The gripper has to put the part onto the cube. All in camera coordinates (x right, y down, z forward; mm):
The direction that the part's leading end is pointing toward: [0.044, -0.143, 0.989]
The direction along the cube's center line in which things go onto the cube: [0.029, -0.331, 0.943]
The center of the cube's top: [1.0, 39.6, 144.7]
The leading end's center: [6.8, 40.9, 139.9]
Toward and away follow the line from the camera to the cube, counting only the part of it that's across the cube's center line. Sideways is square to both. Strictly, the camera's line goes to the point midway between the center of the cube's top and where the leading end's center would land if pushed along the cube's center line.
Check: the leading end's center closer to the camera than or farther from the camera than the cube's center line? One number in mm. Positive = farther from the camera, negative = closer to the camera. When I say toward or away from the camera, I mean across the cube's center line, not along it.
0
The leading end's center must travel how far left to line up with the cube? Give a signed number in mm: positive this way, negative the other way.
6
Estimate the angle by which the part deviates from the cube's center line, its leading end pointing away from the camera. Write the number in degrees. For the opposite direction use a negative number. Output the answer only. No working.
11
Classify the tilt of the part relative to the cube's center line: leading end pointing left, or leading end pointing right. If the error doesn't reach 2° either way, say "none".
none
